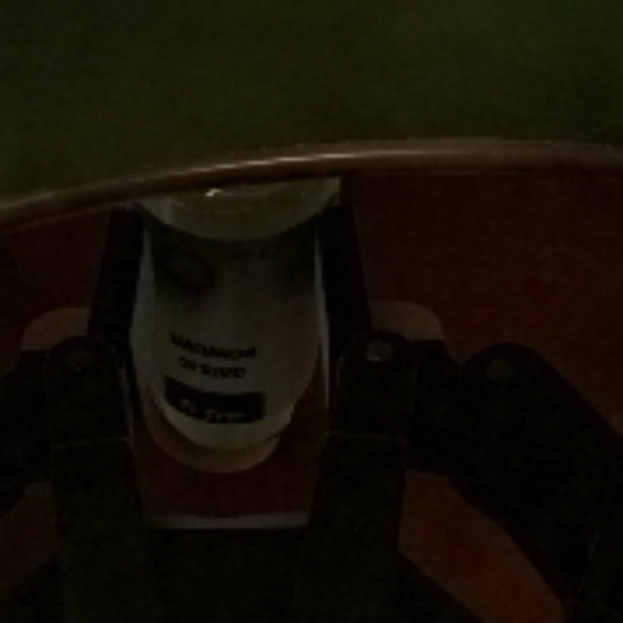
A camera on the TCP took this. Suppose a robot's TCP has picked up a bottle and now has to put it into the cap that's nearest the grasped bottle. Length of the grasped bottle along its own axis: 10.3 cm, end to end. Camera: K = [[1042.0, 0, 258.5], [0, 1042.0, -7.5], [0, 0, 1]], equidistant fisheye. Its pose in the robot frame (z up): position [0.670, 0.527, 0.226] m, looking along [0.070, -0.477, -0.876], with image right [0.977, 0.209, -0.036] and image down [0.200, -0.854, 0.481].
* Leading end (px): (228, 389)
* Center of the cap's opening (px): (221, 388)
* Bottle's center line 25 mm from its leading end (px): (229, 339)
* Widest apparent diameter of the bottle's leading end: 137 px
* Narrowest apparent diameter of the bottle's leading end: 115 px
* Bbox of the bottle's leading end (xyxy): [160, 333, 296, 449]
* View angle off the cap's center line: 40 deg
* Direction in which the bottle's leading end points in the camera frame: [-0.03, 0.78, 0.62]
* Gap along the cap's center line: 6.6 mm
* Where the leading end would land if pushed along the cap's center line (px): (223, 404)
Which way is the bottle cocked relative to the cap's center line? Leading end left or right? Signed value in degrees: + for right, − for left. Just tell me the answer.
8
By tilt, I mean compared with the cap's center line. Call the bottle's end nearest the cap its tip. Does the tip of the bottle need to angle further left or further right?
Further left
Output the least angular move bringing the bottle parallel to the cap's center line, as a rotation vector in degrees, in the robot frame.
[-10, 0, -10]
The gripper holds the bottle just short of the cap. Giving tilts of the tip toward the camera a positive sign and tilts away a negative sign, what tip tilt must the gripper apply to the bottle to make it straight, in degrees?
+11°
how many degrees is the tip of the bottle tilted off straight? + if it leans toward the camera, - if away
-11°
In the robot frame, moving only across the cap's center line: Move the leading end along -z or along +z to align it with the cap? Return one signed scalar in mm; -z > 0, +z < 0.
5.3
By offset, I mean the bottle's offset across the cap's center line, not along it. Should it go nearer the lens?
No
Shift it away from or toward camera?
Away
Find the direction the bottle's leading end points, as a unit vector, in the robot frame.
[0.17, -0.97, -0.17]
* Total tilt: 14 deg
